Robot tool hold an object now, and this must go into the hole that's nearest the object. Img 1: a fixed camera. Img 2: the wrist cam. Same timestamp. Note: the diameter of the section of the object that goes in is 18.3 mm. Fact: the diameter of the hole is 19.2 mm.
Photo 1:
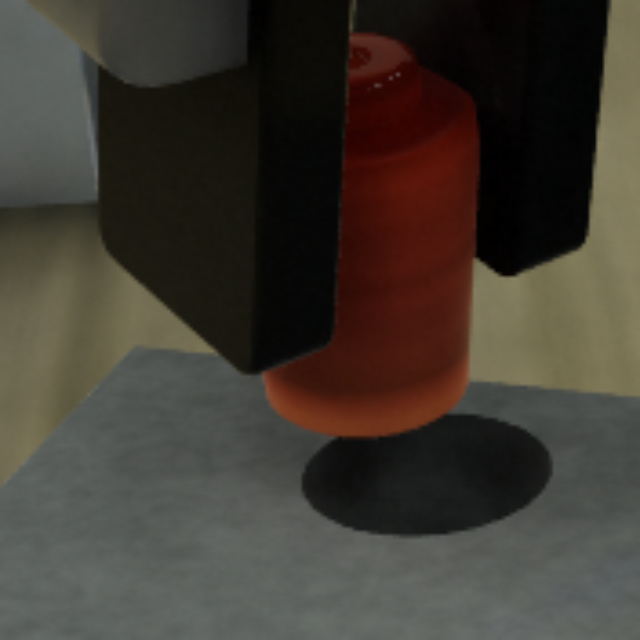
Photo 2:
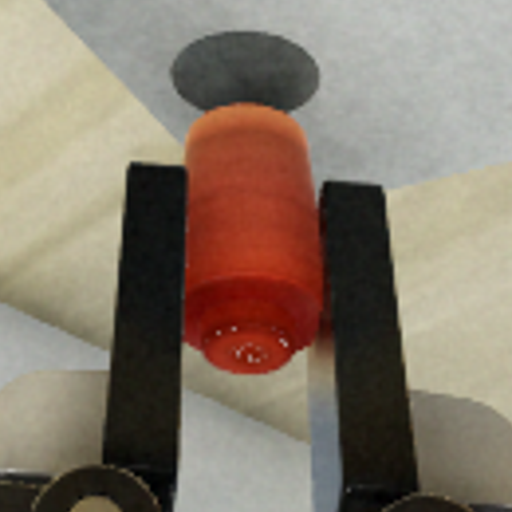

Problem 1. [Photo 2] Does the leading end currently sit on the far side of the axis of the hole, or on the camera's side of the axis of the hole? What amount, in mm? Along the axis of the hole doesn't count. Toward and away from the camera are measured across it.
far side, 5.9 mm

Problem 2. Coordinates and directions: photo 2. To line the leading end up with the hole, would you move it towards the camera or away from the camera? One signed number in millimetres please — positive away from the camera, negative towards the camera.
-5.9

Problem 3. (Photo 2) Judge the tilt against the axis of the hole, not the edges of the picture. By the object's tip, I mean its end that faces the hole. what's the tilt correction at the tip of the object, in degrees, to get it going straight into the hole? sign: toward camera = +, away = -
+4°

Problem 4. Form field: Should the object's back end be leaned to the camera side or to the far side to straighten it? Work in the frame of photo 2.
The back end should be leaned 4° to the far side.
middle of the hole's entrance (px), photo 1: (425, 472)
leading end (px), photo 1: (367, 386)
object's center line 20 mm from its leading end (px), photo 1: (351, 157)
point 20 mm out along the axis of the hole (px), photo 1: (404, 238)
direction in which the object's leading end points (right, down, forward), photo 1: [0.12, 0.85, 0.50]
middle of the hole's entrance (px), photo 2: (245, 77)
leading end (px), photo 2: (246, 141)
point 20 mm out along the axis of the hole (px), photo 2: (243, 221)
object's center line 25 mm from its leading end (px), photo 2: (247, 327)
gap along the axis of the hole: 5.6 mm
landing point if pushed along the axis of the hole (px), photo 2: (246, 103)
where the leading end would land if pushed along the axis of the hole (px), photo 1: (373, 449)

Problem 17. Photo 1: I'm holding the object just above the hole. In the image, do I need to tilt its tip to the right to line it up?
Yes

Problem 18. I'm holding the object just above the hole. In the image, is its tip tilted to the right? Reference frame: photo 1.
No

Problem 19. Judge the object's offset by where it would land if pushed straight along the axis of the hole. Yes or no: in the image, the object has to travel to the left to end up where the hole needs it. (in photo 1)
No

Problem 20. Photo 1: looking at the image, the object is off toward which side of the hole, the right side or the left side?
the left side
